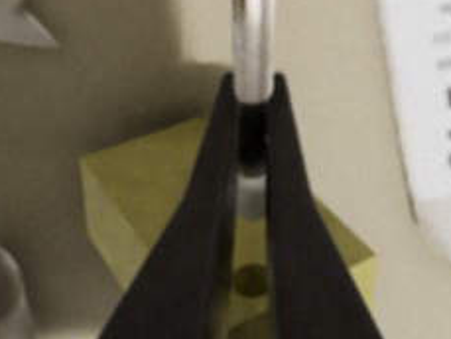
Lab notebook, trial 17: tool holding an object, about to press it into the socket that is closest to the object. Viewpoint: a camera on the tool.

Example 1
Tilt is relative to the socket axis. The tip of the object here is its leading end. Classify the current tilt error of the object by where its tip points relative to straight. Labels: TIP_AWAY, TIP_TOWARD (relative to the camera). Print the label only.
TIP_AWAY
